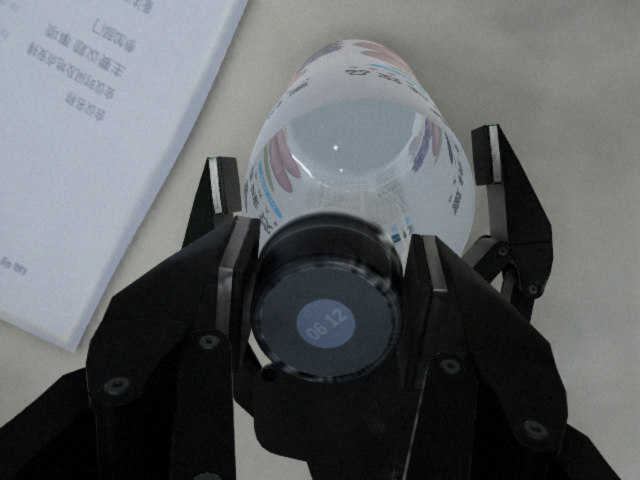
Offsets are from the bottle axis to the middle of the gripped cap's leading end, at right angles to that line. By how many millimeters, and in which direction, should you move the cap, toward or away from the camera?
0.7 mm away from the camera
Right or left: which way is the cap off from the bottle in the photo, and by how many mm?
Left, 6.5 mm
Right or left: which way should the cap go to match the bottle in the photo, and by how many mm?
Right, 6.5 mm
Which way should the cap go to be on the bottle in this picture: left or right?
right
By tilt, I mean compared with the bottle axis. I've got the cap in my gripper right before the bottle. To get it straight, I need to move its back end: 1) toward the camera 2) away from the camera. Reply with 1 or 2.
1
